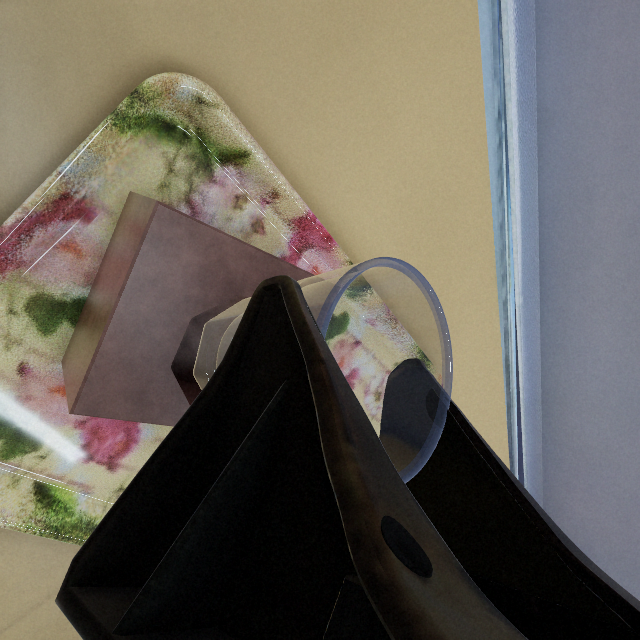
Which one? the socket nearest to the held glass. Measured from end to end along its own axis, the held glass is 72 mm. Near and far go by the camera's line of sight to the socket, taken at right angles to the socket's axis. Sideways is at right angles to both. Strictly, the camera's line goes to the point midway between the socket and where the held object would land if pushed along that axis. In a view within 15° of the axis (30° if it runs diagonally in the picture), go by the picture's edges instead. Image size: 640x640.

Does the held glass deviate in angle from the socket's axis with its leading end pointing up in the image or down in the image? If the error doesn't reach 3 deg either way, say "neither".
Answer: Down

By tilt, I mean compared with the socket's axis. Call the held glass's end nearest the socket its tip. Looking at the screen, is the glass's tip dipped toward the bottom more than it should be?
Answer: Yes

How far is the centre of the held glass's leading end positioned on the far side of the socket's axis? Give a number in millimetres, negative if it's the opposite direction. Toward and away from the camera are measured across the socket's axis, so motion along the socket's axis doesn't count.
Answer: -5.2

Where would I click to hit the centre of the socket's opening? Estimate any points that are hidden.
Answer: (237, 357)

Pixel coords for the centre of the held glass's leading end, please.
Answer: (247, 361)

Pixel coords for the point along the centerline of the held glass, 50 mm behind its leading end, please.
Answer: (338, 367)

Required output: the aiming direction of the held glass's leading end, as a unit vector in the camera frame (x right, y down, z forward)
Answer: [-0.70, 0.03, 0.71]

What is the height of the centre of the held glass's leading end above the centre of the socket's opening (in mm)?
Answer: 15.3 mm

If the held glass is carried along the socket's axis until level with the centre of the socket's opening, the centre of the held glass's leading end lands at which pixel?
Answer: (232, 347)

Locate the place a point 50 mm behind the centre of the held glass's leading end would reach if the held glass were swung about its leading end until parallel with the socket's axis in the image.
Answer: (314, 424)
